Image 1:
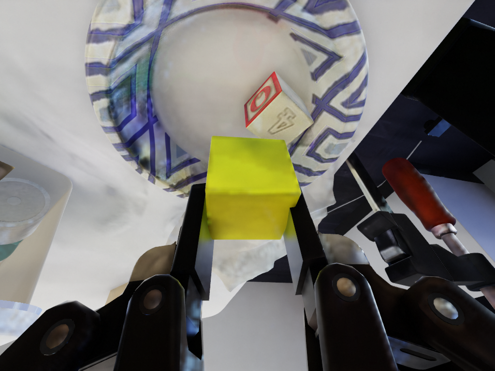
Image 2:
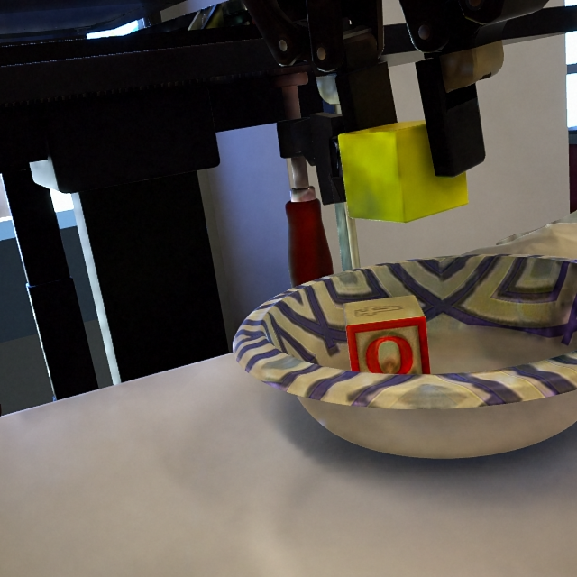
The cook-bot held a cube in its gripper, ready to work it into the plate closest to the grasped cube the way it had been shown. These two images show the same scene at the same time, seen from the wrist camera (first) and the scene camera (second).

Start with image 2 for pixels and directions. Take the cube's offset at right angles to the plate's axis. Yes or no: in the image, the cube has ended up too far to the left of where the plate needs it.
Yes
